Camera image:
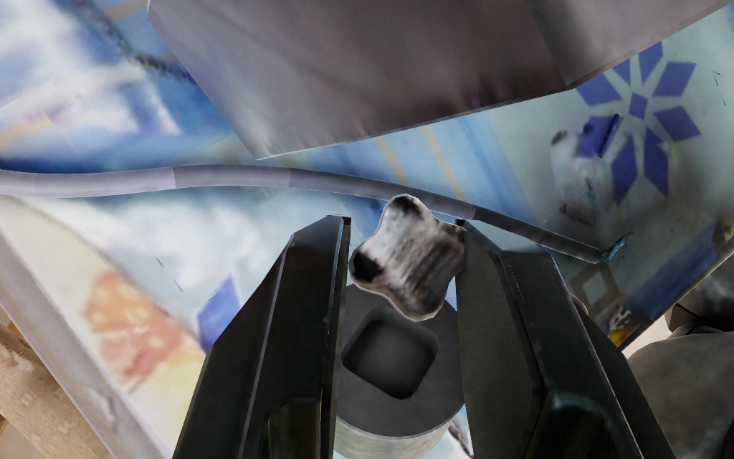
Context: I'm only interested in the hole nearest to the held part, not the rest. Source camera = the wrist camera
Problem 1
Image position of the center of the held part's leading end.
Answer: [407, 263]
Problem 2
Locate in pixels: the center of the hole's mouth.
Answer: [391, 349]
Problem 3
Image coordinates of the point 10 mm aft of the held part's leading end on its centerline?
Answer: [412, 255]
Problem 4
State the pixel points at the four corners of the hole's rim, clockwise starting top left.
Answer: [377, 299], [445, 339], [406, 406], [334, 361]
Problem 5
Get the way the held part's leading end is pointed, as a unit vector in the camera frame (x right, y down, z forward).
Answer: [-0.03, 0.20, 0.98]
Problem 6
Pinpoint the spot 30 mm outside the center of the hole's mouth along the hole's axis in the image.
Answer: [410, 283]
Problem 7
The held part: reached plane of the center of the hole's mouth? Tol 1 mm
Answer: no
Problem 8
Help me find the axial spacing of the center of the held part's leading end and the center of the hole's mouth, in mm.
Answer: 29.0 mm
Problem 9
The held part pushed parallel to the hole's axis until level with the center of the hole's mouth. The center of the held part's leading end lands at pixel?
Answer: [389, 330]
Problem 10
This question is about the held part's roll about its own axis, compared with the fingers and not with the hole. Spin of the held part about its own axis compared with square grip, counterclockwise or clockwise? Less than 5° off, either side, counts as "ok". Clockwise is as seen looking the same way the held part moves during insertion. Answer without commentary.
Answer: clockwise
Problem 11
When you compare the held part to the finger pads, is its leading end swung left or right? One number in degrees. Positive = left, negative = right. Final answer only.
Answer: +1.2
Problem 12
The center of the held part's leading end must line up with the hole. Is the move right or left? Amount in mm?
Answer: right, 1.6 mm
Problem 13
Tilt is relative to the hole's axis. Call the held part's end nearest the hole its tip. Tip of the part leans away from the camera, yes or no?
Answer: Yes
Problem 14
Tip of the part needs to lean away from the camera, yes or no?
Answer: No
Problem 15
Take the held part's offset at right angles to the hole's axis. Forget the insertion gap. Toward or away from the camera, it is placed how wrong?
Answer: Too far away from the camera
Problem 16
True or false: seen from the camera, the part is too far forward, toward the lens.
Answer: False
